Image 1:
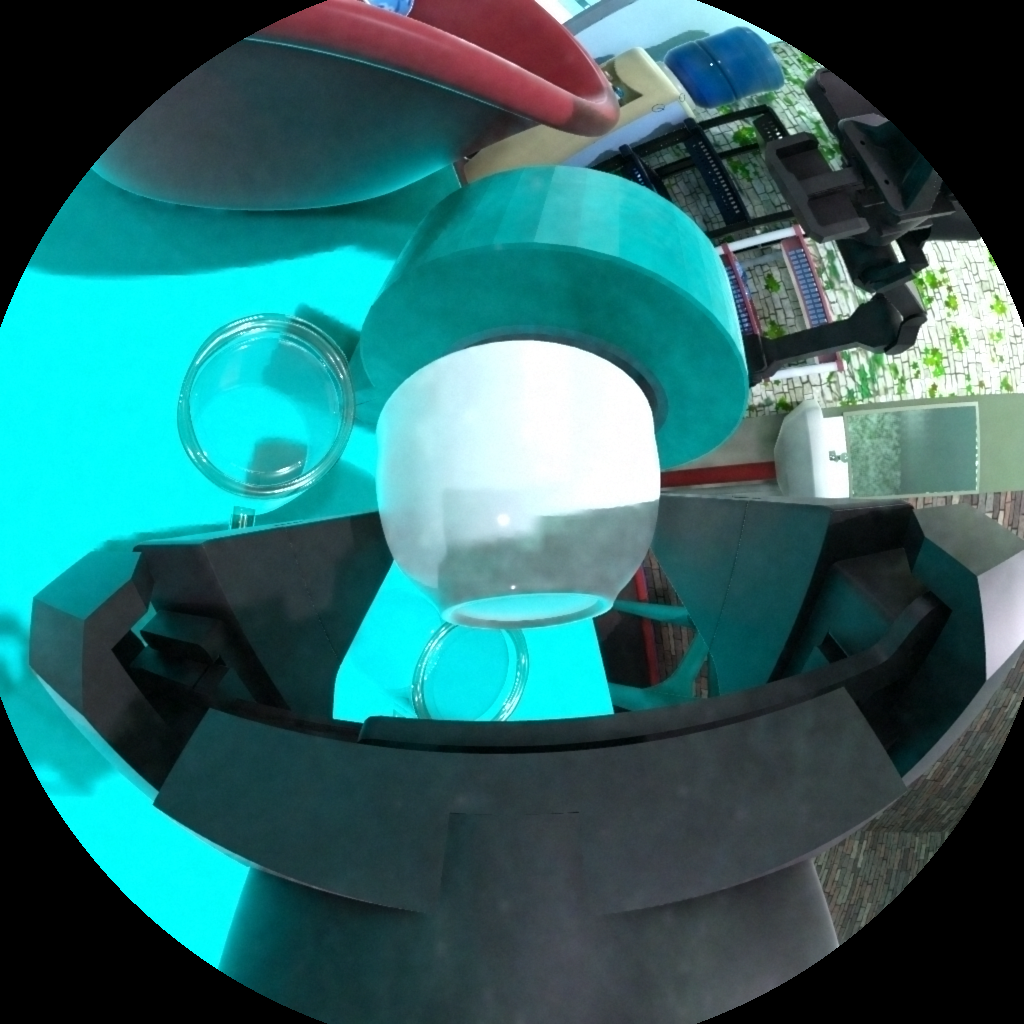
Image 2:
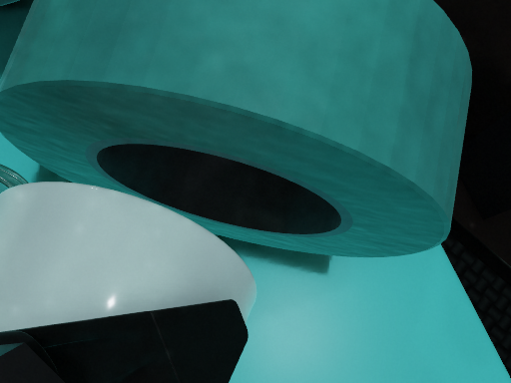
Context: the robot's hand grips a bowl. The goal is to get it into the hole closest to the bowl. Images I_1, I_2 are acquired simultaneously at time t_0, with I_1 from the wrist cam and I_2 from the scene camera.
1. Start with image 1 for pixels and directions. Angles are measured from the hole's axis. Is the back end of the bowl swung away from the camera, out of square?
No
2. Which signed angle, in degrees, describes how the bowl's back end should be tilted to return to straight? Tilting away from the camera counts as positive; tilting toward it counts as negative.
+14°
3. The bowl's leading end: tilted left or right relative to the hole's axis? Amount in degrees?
13° left
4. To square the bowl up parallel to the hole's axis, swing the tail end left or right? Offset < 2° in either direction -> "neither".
left
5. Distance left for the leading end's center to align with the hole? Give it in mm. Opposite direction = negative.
-8.0
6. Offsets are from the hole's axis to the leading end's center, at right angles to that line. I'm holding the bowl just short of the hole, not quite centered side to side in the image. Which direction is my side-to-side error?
Leftward.
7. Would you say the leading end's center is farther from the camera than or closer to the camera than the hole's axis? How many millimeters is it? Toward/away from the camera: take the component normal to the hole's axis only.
23.3 mm closer
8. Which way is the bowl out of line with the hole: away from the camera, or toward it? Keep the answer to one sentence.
It is out of line toward the camera.
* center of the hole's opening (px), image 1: (548, 405)
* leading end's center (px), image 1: (515, 450)
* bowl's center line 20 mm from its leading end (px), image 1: (519, 509)
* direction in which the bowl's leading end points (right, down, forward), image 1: [-0.05, -0.89, 0.46]
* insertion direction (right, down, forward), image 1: [0.18, -0.96, 0.23]
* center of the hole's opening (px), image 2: (218, 196)
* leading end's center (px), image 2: (124, 263)
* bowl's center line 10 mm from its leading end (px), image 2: (113, 293)
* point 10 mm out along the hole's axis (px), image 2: (211, 223)
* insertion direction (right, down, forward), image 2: [0.24, -0.93, 0.27]
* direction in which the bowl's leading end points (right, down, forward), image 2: [0.20, -0.80, 0.57]
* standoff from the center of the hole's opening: 30.9 mm
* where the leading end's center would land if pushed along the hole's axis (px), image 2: (154, 170)
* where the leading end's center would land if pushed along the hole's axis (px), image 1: (532, 368)
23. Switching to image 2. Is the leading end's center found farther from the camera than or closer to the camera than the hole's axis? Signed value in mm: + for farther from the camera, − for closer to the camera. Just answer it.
-9.1
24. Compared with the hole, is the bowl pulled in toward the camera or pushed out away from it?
Pulled in
